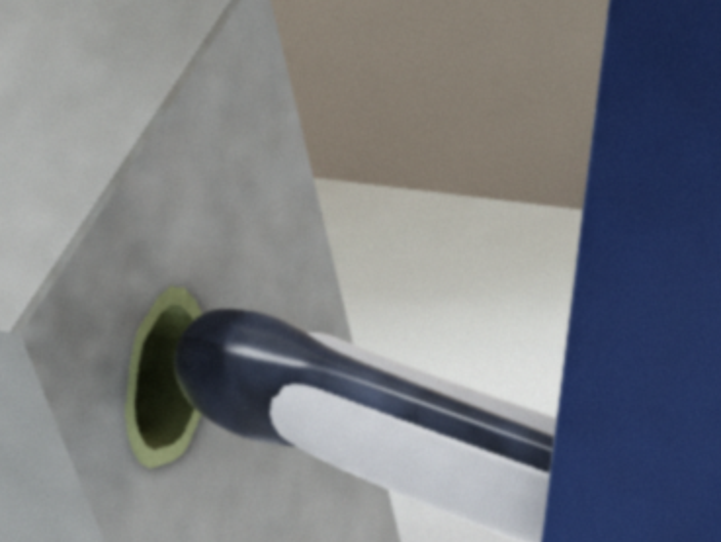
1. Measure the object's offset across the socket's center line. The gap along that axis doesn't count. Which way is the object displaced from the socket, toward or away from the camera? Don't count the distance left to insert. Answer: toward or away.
toward

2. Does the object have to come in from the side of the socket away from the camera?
No

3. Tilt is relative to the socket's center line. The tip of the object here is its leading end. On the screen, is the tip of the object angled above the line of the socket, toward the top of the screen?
Yes

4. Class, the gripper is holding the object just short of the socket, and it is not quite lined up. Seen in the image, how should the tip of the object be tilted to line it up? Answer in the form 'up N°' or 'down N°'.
down 7°

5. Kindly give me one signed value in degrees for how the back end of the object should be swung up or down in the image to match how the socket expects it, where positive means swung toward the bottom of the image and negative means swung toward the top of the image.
-7°

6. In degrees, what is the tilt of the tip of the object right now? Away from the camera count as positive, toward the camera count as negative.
+13°

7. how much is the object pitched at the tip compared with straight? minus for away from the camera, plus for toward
-13°

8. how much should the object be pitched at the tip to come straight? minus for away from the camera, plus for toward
+13°

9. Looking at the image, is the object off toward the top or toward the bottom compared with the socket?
It's off toward the top of the image.

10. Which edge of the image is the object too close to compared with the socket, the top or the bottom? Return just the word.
top
